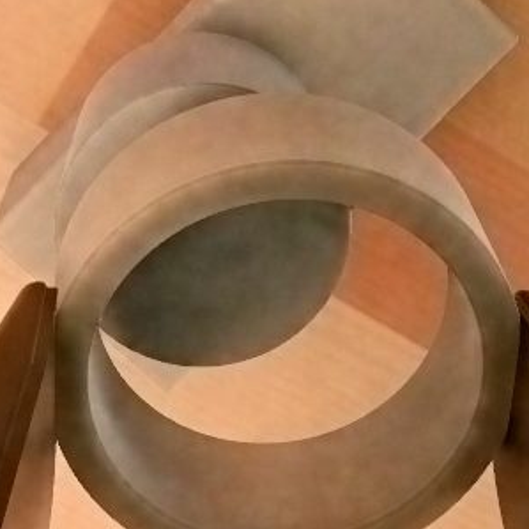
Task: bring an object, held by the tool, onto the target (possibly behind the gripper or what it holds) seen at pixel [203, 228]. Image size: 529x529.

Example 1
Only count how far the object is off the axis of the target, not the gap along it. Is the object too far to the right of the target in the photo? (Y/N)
Y

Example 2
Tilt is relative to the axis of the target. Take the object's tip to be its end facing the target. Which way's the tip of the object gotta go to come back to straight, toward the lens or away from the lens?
Away

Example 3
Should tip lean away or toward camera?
away

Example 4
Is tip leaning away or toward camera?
toward

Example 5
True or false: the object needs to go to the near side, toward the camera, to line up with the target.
True
